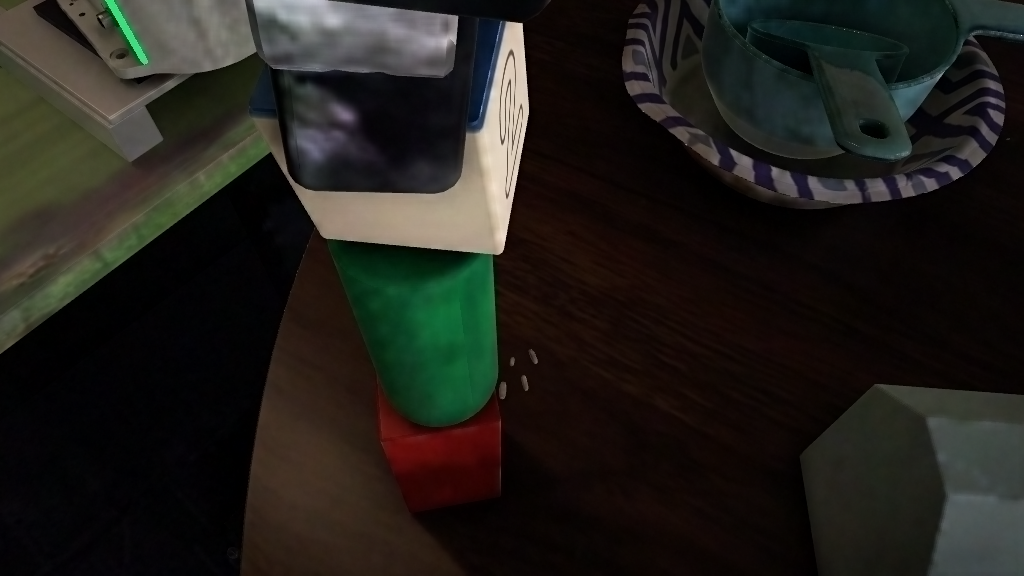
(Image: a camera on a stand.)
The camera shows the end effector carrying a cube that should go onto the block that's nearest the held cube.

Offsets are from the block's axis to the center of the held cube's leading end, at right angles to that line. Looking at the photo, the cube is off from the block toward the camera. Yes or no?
No

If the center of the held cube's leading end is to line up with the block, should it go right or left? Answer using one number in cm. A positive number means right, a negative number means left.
-0.48

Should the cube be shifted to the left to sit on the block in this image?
Yes

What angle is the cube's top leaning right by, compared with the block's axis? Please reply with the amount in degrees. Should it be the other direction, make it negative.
-6

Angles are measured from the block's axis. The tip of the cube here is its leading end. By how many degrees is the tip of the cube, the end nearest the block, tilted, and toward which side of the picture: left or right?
6° to the right

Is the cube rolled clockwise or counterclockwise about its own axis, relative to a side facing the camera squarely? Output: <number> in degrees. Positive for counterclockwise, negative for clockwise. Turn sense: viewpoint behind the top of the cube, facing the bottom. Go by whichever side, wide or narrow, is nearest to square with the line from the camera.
-25

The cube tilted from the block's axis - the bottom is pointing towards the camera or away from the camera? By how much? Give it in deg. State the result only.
5° away

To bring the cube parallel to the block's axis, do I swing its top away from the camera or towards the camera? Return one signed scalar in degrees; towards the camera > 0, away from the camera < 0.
-5

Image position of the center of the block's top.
(408, 218)

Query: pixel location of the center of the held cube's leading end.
(429, 173)

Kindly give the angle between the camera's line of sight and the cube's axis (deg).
39

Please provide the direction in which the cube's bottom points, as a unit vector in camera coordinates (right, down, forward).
[0.08, 0.46, 0.88]

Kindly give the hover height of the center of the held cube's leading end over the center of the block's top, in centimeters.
0.49

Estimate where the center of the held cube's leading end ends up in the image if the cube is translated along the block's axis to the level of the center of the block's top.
(432, 192)

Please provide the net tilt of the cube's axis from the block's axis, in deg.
7
